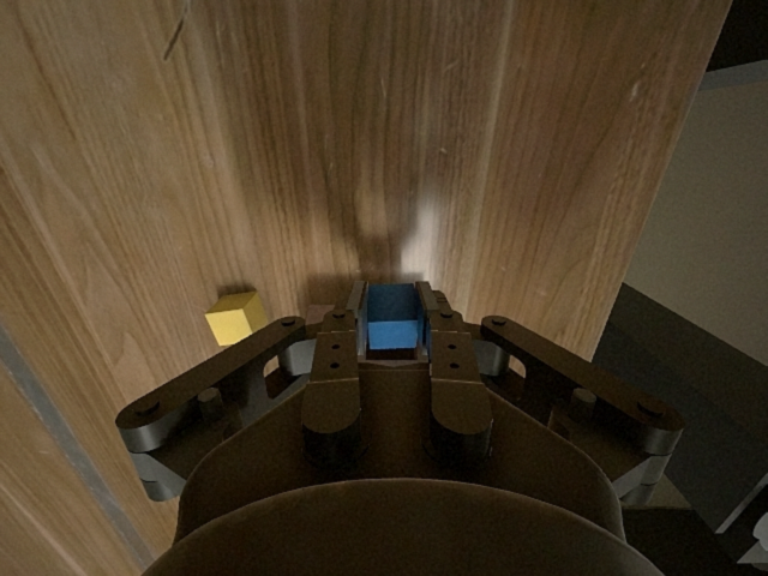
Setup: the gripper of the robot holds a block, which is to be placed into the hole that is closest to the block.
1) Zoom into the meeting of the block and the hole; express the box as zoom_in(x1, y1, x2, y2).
zoom_in(340, 260, 460, 380)
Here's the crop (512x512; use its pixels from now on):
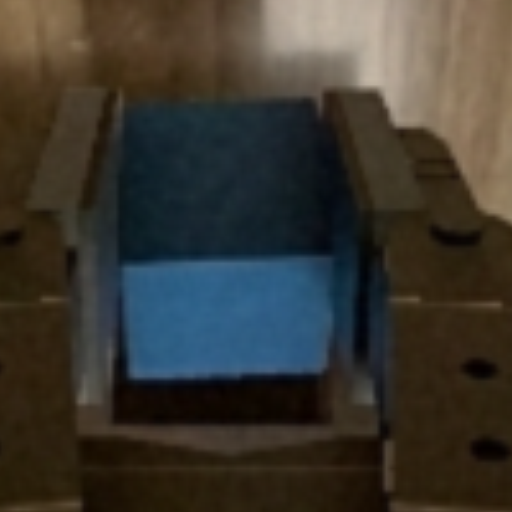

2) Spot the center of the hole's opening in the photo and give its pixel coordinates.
(216, 326)

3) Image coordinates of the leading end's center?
(222, 294)

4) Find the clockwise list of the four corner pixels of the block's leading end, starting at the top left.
(127, 223), (306, 216), (326, 373), (128, 380)

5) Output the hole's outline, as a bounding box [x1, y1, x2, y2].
[102, 236, 333, 425]

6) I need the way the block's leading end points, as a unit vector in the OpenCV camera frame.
[0.01, 0.67, 0.74]

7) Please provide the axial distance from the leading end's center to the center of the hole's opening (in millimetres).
3 mm

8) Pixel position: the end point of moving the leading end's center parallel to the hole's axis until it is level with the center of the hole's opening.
(221, 306)

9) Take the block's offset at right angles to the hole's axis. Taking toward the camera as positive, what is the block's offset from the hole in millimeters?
-3 mm

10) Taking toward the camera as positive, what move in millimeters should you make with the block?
3 mm

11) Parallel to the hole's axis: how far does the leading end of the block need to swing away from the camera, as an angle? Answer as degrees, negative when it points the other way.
1.4

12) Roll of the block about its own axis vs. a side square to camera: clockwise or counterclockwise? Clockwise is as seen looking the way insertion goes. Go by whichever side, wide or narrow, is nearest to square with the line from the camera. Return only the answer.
Counterclockwise
